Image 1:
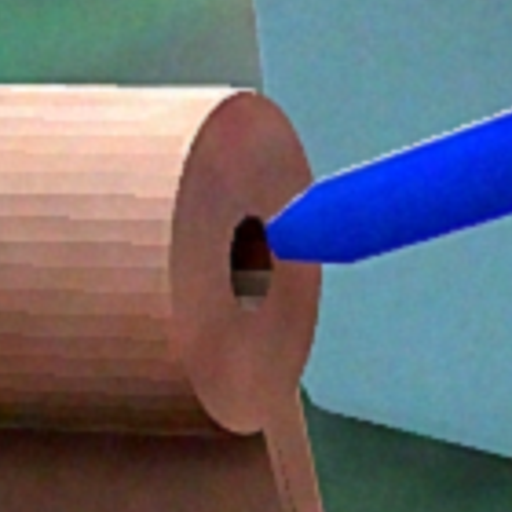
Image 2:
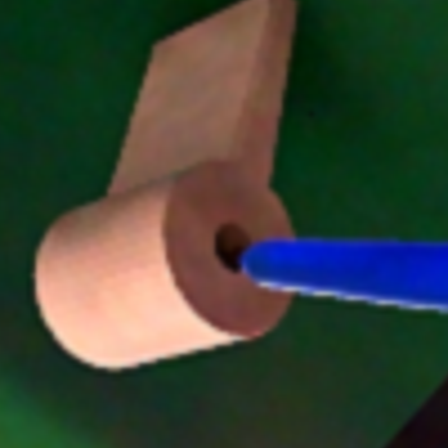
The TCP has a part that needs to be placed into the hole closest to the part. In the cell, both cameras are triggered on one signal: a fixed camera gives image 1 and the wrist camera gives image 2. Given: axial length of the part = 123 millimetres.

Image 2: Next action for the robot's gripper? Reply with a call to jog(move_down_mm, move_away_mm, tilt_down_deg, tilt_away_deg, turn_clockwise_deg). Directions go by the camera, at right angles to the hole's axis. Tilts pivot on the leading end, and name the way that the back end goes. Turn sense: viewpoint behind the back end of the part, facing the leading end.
jog(-2.6, 0.7, -10, 15, 0)
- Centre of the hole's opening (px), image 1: (251, 263)
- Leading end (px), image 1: (277, 241)
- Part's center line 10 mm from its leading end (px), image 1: (392, 202)
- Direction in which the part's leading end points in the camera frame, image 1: [-0.92, 0.27, 0.27]
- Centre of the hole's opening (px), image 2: (233, 247)
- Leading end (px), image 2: (249, 261)
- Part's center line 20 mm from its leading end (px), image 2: (327, 267)
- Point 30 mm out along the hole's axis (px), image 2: (384, 201)
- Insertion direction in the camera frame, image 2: [-0.73, 0.17, 0.67]
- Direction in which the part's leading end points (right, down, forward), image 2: [-0.58, -0.07, 0.81]
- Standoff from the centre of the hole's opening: 3.1 mm
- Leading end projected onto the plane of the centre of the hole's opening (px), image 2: (235, 265)
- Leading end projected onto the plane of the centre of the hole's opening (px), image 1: (239, 240)
